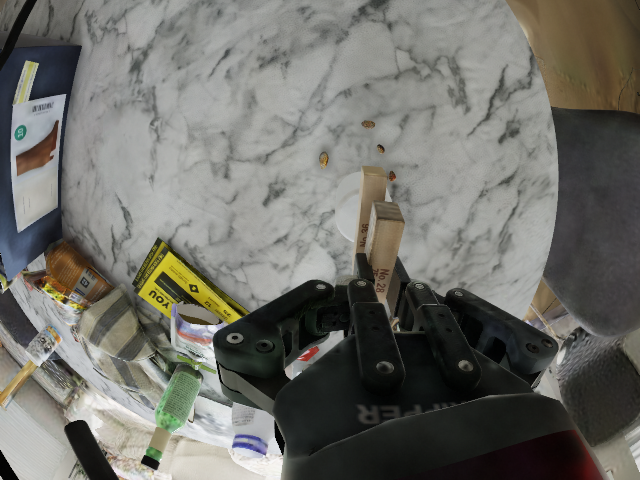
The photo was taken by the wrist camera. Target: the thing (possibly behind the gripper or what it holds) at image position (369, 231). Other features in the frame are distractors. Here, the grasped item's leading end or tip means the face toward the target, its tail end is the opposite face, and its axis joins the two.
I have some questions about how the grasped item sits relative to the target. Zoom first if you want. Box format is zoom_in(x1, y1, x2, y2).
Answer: zoom_in(280, 110, 490, 320)
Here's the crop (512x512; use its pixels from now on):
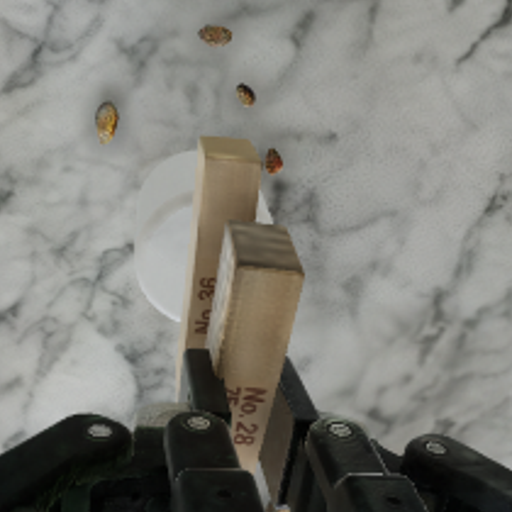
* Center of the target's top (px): (218, 296)
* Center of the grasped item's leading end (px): (231, 356)
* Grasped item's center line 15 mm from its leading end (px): (235, 391)
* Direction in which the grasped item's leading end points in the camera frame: [0.08, -0.51, 0.86]
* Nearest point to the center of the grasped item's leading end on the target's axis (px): (221, 318)
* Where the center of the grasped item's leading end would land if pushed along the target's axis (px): (227, 333)
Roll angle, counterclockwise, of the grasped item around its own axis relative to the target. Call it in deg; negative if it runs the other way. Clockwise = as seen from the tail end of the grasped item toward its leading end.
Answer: -2
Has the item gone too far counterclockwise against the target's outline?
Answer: No
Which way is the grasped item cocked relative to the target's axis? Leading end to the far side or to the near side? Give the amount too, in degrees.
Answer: 3° to the near side
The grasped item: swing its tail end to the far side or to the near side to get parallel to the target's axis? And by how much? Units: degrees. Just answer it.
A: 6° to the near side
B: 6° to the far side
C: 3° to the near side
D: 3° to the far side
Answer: C
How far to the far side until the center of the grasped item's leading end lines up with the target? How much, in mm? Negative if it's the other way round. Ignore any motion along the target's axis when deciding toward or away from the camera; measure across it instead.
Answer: -11
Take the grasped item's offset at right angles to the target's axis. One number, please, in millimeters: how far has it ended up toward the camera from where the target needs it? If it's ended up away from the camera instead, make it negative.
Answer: -11 mm
